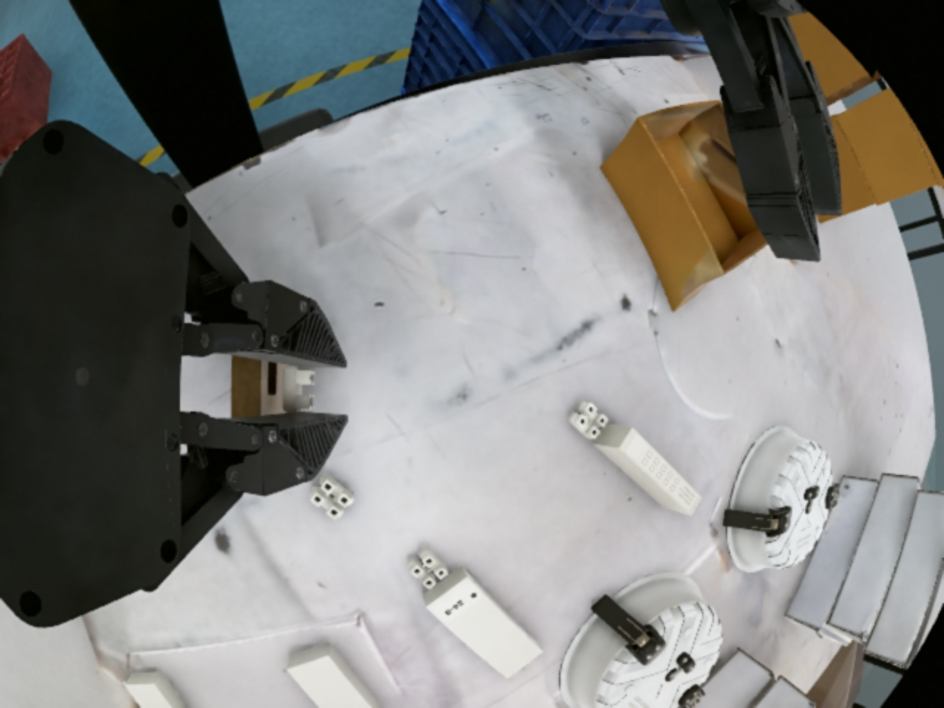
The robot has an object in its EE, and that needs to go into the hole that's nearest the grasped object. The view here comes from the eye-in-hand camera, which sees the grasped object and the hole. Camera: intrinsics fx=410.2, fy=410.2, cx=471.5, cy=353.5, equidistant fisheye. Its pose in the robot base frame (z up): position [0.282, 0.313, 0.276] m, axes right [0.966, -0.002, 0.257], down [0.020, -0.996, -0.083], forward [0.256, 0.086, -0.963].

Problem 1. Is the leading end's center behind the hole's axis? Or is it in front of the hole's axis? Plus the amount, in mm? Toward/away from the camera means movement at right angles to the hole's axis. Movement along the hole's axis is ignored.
Hard to tell from this view: probably between 5.0 mm in front and 10.0 mm behind. I'd look again from closer, or from another side.
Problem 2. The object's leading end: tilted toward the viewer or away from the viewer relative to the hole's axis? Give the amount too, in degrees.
0°
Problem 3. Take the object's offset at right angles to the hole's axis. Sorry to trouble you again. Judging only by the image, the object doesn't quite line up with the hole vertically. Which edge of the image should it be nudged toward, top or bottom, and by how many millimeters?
Top, 9.3 mm
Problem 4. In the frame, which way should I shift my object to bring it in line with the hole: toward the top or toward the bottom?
top
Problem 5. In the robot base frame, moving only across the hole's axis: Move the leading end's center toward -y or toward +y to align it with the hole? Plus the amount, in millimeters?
9.3 mm +y
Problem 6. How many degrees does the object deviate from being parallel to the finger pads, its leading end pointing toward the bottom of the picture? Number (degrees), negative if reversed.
0
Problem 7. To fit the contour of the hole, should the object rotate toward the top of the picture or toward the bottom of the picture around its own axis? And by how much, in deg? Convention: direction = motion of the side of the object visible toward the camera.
1° down
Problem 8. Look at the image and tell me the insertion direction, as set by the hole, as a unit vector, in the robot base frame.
[-1.00, 0.00, 0.00]
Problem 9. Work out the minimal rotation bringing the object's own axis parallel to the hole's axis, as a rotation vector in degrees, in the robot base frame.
[0, 0, 1]
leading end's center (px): (285, 388)
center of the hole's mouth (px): (272, 369)
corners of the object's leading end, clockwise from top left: (282, 365), (289, 367), (288, 410), (281, 412)
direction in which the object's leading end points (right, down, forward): [-0.97, -0.03, -0.25]
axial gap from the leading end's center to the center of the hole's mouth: 6.2 mm
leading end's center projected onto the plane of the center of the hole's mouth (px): (273, 388)
